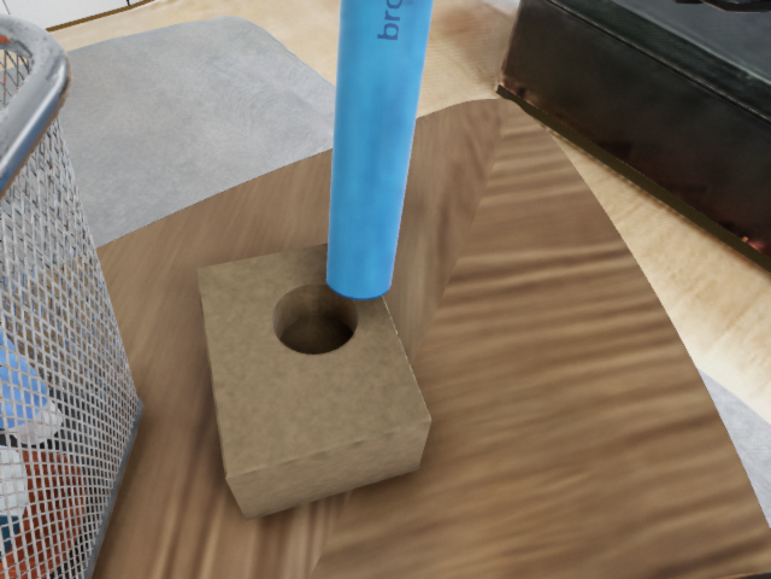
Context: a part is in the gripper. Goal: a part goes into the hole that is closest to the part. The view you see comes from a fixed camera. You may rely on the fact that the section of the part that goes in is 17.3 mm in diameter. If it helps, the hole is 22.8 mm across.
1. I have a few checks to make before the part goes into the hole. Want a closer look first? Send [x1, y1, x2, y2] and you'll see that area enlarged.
[170, 0, 630, 460]
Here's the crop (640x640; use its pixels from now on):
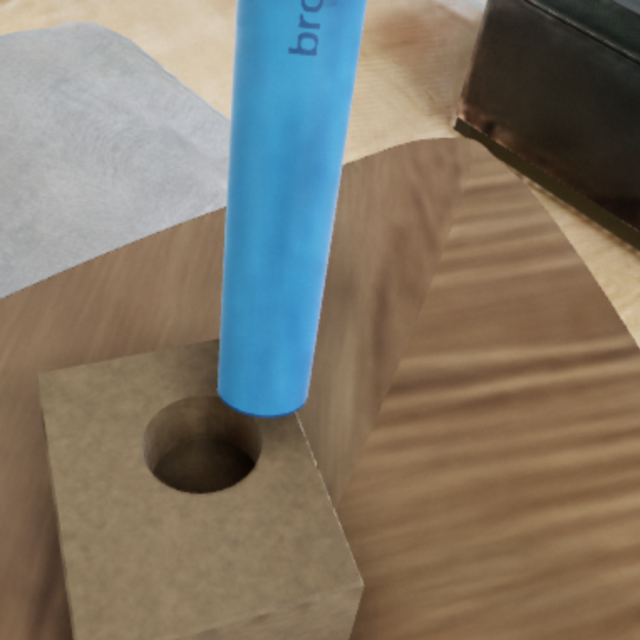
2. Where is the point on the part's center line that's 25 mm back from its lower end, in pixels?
(274,270)
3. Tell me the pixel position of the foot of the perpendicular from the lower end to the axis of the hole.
(200,419)
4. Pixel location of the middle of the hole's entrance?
(202,442)
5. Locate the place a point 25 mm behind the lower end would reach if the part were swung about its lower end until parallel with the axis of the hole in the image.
(265,295)
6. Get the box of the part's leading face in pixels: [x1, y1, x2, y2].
[217, 366, 307, 418]
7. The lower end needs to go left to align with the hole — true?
Yes
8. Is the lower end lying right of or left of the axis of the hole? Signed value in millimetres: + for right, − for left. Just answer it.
+11.7
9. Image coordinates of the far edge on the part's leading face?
(259,366)
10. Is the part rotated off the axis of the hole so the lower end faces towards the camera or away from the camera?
Towards
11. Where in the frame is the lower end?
(262,391)
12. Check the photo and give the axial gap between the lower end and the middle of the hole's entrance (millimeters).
7.4
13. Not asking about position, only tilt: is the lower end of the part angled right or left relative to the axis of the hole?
Left
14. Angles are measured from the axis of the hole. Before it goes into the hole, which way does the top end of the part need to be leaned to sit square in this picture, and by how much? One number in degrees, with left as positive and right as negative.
4.4°
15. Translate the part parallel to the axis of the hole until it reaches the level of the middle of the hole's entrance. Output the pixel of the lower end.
(262,414)
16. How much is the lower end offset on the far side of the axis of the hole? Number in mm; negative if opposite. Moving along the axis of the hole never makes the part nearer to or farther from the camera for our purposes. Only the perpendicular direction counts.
+6.2
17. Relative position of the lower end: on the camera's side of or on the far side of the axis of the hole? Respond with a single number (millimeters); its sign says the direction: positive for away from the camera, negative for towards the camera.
+6.2
